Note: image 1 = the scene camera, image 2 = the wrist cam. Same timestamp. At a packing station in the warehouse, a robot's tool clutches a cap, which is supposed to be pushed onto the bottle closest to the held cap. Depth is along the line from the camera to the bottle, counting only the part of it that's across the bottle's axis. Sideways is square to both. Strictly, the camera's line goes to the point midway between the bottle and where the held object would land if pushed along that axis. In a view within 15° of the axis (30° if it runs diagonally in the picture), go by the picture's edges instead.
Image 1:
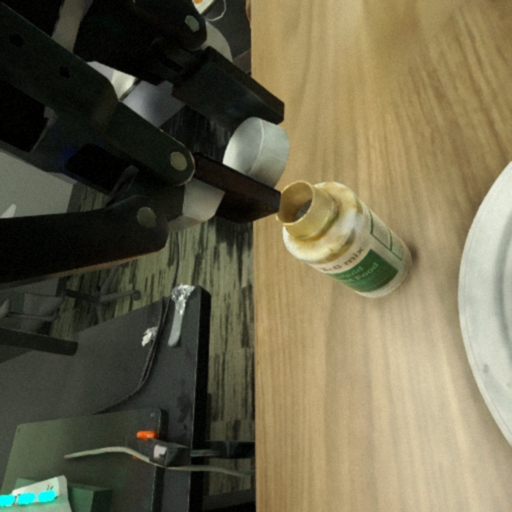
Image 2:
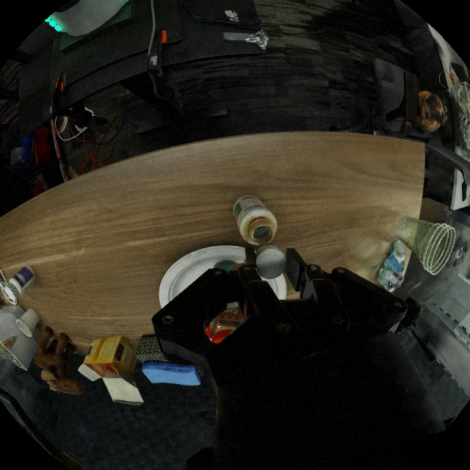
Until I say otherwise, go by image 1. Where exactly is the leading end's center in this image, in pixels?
[266, 163]

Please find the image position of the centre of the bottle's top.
[293, 202]

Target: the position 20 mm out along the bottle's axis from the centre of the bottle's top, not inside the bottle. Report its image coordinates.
[265, 181]

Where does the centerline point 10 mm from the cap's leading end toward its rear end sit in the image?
[243, 154]

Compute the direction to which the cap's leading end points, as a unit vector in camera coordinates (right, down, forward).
[0.82, 0.21, 0.53]

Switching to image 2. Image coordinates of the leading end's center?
[268, 260]

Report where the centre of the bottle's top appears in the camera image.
[263, 235]

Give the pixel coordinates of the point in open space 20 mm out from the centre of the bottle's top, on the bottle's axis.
[268, 243]

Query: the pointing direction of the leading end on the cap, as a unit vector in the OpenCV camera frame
[-0.03, -0.15, 0.99]

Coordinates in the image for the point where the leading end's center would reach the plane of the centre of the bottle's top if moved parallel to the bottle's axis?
[260, 244]

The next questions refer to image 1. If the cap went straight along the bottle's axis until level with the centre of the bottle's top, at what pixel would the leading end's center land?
[312, 200]

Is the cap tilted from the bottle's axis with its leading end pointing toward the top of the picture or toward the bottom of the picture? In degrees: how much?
up, 13°

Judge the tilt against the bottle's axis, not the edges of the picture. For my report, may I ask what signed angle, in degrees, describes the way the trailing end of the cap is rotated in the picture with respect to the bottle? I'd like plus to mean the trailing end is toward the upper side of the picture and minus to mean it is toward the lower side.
-13°

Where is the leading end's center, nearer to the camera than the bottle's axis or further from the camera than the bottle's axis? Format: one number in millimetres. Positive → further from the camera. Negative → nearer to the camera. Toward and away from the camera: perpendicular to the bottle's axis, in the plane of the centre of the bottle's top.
-9

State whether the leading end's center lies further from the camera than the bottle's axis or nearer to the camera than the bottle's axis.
nearer

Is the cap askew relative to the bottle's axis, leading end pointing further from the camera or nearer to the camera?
nearer

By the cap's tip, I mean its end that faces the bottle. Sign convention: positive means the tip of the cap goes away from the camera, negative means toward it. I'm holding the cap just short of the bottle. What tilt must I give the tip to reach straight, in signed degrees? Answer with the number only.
8

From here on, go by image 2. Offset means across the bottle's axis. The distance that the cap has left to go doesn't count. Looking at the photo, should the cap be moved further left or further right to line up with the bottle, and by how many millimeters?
Further right, 7 mm

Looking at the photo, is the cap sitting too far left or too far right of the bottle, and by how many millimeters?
Too far left, 7 mm

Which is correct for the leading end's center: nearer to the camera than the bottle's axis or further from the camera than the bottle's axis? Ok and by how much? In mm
further, 8 mm

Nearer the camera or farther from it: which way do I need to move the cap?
Nearer the camera.
